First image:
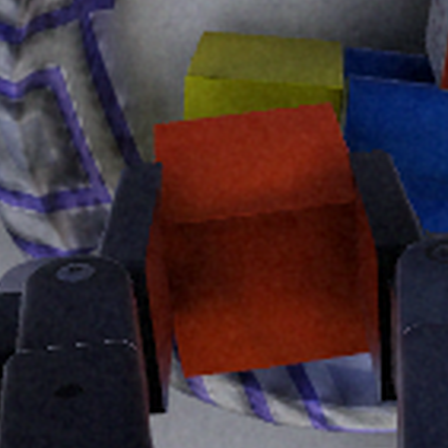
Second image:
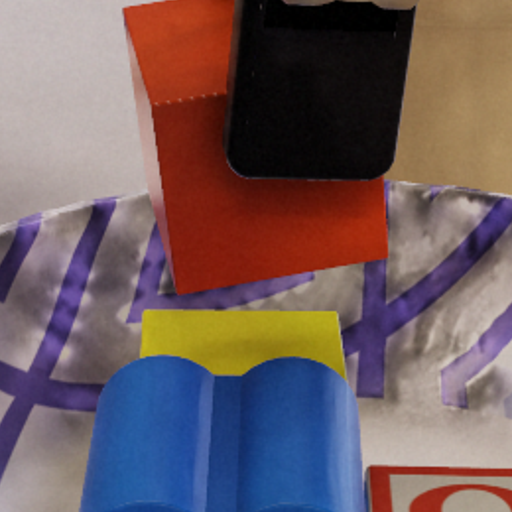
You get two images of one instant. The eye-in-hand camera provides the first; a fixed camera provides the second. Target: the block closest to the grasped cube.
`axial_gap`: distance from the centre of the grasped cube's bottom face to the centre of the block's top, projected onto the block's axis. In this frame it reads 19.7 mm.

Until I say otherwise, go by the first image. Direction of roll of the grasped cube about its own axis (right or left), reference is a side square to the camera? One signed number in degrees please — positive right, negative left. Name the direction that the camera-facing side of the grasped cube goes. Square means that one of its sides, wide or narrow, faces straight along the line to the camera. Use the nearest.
3
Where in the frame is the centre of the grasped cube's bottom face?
(250, 187)
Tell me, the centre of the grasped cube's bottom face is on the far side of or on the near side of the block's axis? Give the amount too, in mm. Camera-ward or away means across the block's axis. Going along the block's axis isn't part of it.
Near side, 2.7 mm
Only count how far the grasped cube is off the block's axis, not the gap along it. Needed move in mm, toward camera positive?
-2.7 mm
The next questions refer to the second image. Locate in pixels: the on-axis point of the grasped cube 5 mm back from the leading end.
(260, 191)
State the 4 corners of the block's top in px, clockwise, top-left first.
(141, 307), (338, 308), (352, 399), (136, 399)
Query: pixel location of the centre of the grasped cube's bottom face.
(264, 222)
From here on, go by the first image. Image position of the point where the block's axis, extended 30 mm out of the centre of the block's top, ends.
(249, 231)
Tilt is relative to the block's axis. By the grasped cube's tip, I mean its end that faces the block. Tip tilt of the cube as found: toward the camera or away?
As found, the tip is tilted 6° toward the camera.
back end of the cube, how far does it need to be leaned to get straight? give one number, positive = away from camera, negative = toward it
-6°
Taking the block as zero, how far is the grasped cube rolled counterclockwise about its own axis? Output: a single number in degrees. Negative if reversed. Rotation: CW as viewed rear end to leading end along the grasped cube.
8
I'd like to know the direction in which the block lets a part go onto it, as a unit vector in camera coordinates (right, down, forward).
[-0.01, -0.38, 0.92]
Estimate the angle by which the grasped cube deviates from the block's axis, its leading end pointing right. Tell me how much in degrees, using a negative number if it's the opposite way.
-10
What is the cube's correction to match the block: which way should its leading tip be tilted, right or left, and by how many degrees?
Right, 10 degrees
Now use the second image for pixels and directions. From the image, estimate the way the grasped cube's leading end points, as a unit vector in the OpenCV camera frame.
[0.09, 0.81, 0.57]
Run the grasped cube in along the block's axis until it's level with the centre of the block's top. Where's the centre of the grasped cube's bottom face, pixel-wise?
(261, 350)
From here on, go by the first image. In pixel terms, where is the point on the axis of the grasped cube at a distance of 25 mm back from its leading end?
(266, 279)
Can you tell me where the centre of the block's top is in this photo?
(259, 154)
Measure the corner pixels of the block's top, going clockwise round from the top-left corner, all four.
(183, 74), (344, 87), (330, 229), (179, 218)
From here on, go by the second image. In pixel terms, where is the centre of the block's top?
(242, 351)
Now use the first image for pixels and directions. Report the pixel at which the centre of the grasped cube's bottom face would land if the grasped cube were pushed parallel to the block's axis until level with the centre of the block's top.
(257, 141)
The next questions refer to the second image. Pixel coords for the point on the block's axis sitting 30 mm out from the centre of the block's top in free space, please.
(245, 153)
